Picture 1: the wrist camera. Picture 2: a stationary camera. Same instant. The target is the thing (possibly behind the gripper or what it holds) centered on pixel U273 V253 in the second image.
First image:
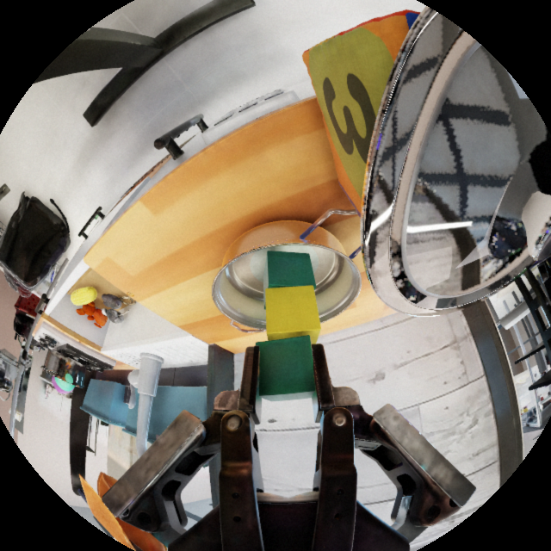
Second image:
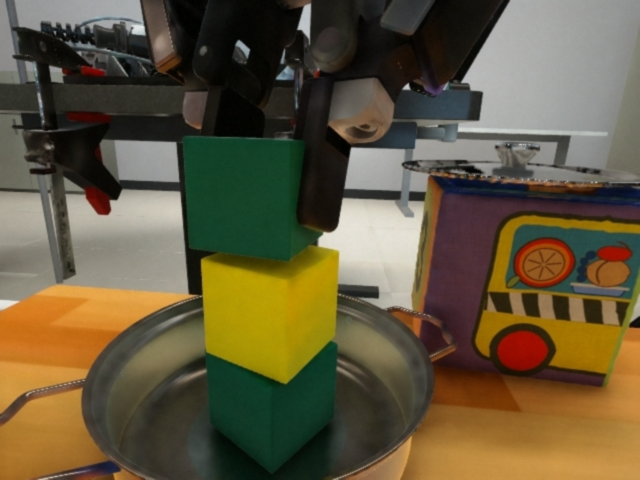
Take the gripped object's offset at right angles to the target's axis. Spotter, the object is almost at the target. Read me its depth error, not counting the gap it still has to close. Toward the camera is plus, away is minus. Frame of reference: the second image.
-1.9 mm
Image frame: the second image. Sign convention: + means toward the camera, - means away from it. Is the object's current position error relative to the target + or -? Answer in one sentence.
The error is -.
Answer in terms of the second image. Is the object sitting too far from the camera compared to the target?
Yes
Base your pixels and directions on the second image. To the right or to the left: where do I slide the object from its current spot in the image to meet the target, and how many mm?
To the right, 3.4 mm
